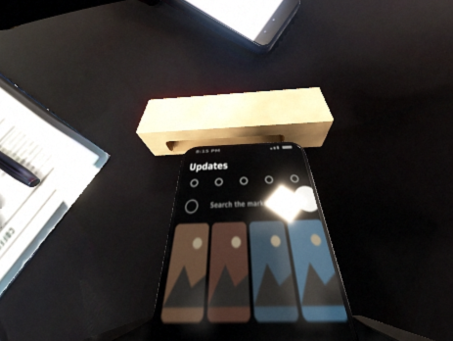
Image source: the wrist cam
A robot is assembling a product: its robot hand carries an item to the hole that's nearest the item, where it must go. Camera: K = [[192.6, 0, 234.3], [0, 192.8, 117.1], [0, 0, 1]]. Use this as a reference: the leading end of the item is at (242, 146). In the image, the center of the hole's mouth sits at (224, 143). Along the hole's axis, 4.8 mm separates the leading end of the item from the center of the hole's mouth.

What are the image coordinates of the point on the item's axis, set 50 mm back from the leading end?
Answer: (246, 236)

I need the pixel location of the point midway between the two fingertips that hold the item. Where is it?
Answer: (247, 337)

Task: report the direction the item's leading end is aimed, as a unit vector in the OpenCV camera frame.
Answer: [-0.01, -0.76, 0.65]

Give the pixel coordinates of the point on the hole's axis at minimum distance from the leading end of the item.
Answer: (224, 149)

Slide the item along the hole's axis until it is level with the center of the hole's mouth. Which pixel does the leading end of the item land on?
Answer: (242, 139)

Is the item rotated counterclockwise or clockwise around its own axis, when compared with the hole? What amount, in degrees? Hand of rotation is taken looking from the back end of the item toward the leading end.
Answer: Clockwise, 1°

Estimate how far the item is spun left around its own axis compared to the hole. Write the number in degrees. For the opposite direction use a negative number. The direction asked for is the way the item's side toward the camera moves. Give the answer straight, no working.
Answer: -1

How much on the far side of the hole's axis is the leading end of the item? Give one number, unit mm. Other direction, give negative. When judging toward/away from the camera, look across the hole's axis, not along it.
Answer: -4.2

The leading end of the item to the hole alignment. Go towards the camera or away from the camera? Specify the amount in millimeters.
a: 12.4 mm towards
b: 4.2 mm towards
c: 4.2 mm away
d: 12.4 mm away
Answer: c

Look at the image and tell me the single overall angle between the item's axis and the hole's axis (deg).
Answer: 1°
